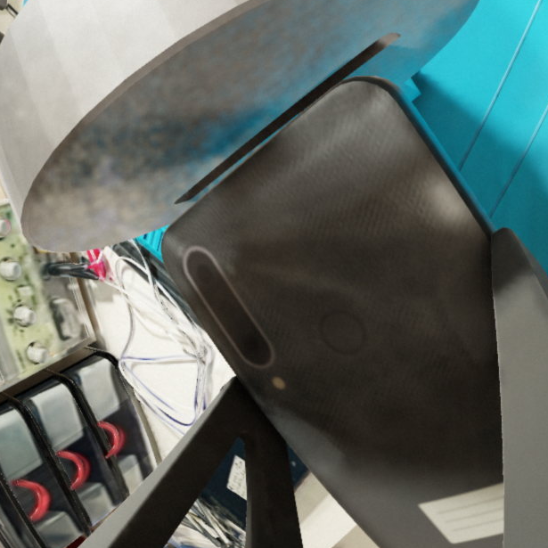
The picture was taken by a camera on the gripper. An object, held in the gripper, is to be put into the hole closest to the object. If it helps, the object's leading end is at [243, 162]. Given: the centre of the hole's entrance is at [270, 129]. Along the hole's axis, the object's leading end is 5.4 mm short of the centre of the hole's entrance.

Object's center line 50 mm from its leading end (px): [369, 350]
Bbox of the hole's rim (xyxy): [169, 30, 402, 206]
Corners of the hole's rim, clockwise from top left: [169, 206], [389, 30], [402, 35], [190, 199]
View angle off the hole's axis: 76.7°
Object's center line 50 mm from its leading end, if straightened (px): [361, 354]
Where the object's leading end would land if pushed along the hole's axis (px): [232, 142]
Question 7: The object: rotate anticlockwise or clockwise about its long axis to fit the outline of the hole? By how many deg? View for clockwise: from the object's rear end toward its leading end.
Anticlockwise, 0.4°
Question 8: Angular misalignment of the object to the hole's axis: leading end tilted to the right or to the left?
Left
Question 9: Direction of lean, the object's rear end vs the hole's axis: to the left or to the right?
Right
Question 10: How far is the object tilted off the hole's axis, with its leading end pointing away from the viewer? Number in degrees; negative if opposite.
0.0
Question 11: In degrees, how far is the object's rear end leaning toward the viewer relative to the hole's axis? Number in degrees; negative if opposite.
0.0
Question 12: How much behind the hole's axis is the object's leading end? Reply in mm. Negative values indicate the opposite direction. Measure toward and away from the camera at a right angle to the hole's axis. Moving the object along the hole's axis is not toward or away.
-8.3
